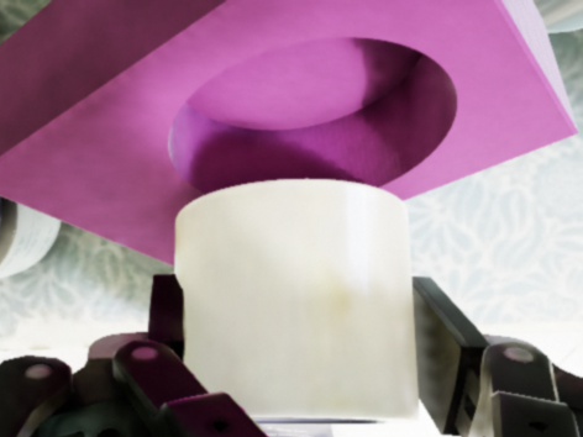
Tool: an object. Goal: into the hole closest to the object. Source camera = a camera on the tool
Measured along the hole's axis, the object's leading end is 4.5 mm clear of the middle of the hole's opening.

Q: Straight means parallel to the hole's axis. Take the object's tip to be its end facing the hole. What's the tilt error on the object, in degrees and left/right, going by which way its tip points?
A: 6° right
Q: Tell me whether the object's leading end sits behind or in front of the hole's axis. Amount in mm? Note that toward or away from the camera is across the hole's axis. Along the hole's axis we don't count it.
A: 26.8 mm behind
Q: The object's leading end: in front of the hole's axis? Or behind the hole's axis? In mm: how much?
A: 26.8 mm behind
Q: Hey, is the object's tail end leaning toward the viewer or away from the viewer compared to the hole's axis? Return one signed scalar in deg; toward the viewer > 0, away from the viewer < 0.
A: -9
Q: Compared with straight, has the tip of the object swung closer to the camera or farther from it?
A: closer
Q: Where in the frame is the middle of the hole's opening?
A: (308, 139)
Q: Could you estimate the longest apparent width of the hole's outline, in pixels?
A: 293
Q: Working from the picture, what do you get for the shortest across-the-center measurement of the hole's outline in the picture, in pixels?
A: 163
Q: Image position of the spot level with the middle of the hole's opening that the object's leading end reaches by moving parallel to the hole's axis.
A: (287, 203)
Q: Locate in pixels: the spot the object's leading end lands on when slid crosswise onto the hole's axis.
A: (311, 157)
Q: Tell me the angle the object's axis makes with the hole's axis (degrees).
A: 10
